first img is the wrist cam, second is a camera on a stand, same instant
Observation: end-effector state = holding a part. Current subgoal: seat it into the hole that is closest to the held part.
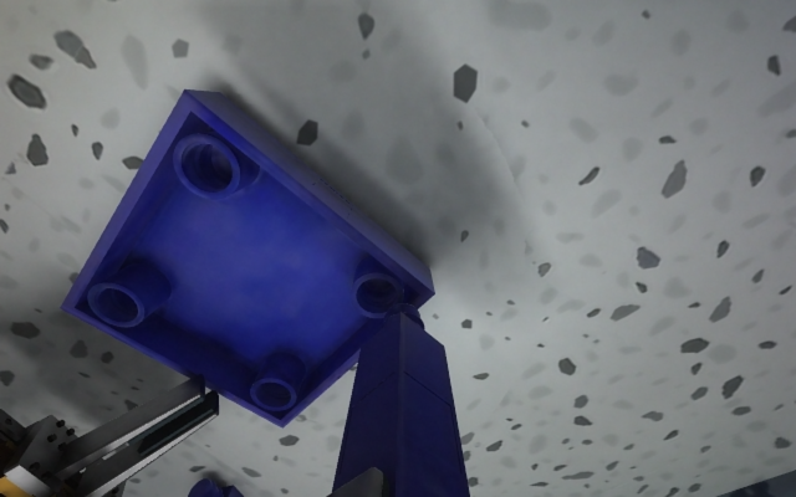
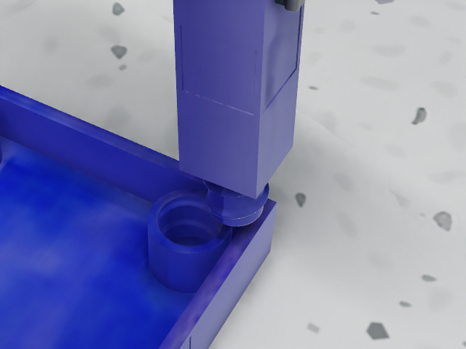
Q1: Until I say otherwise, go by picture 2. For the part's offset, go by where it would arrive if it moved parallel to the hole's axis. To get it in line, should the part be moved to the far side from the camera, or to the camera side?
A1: To the far side from the camera, 2.1 mm.
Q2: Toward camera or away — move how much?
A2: 2.1 mm away from the camera.
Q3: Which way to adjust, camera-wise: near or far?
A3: Far.
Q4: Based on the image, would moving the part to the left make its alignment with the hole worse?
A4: No
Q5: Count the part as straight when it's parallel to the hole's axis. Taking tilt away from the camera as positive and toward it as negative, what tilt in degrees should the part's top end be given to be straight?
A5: -2°
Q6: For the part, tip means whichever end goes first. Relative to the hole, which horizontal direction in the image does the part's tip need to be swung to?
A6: Left
